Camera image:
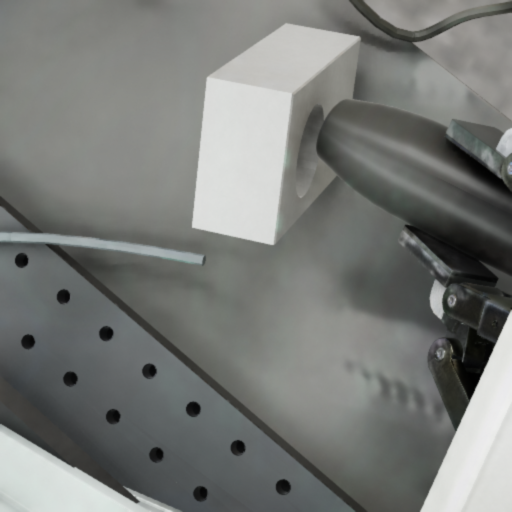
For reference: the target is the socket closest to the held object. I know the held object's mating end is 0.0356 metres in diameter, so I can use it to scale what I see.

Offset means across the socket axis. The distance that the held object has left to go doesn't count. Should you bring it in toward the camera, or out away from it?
Out away from it
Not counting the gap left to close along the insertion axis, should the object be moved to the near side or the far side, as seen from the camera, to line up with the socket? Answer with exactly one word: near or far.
far
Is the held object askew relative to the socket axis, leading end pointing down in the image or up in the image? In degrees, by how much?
up, 14°
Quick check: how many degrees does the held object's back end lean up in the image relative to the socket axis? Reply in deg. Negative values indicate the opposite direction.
-14
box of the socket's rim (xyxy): [295, 103, 323, 197]
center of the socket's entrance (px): [310, 150]
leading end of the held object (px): [331, 127]
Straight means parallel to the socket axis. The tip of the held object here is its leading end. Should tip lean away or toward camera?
toward
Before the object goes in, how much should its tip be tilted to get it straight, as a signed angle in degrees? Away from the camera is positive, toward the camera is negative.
-7°
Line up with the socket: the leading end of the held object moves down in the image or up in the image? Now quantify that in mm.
down, 10 mm
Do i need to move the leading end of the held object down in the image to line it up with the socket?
yes
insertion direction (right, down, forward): [-0.95, -0.21, 0.24]
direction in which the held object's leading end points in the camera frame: [-0.83, -0.45, 0.33]
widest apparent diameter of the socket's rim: 96 px
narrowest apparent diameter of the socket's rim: 21 px
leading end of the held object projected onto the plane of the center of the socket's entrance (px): [312, 123]
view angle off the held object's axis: 71°
